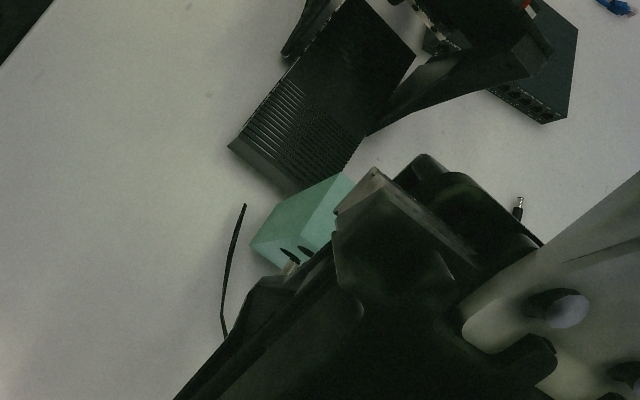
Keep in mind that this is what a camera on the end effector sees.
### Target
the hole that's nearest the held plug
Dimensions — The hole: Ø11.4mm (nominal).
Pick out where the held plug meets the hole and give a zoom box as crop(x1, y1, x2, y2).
crop(250, 190, 350, 290)
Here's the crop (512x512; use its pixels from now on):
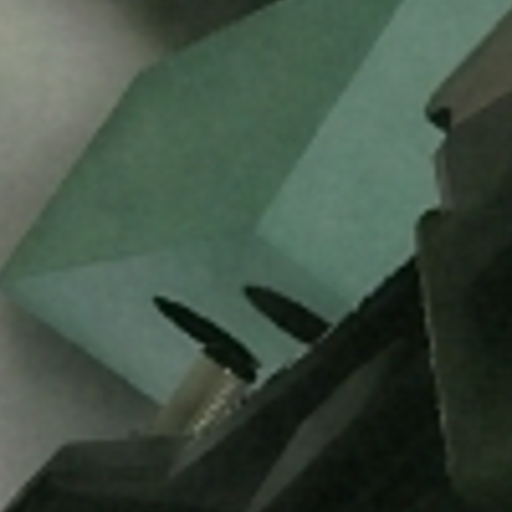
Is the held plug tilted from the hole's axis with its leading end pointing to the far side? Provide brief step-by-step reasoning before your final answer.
If it were straight, the held plug would be seen about 79° from end-on
It's seen about 92° from end-on
Its rear end leans 92 - 79 = 13° to the far side, so its leading end points to the near side
Final answer: no
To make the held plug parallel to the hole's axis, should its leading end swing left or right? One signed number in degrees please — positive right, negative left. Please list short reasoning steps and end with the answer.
Leading end at (233, 357)
10 mm back along its center line: (169, 456)
If it were straight, that would be at (170, 456)
The difference has a component of 1.3 px left
At about 11.69 px/mm, that's 1.3 / 11.69 = 0.1 mm
Its rear end leans asin(0.1 / 10) = 1° that way, so its leading end points right
Final answer: -1
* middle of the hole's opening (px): (305, 327)
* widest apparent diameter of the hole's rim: 129 px
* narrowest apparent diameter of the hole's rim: 28 px
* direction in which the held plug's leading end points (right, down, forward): [0.55, -0.83, 0.12]
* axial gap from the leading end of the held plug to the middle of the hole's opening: 5.8 mm
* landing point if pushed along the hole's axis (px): (269, 302)
